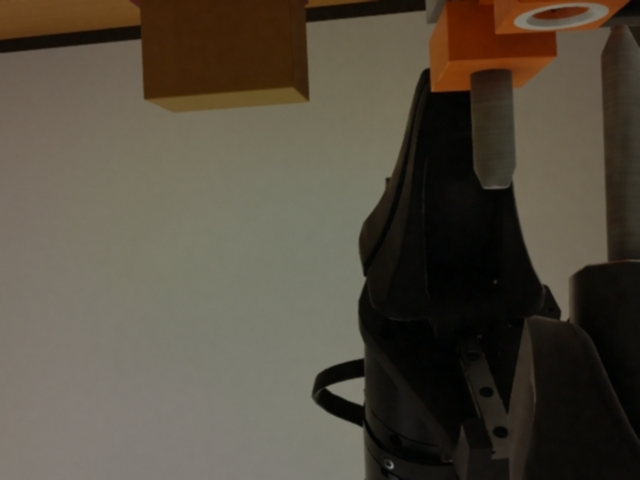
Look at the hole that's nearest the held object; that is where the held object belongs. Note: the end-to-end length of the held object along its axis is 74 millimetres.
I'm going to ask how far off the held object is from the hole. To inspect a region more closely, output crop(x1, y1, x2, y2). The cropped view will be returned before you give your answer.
crop(380, 0, 640, 260)
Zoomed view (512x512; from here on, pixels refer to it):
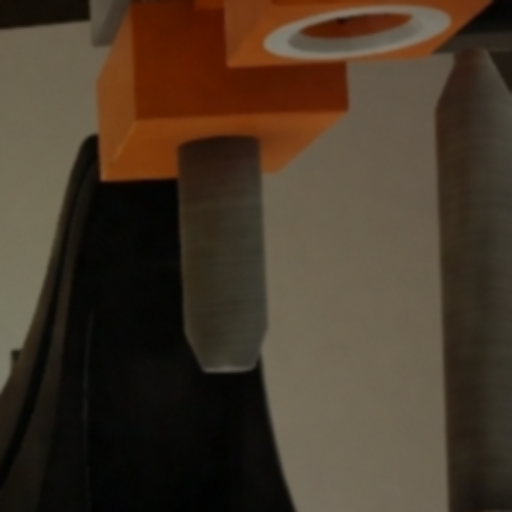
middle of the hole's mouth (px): (355, 33)
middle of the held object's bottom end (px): (471, 51)
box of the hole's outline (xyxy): [292, 15, 419, 50]
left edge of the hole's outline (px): (292, 42)
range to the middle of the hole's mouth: 13.8 cm
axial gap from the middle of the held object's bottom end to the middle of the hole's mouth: 2.9 mm
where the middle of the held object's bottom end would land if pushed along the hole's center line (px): (470, 15)
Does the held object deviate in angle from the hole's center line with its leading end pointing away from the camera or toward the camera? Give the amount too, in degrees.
14° away
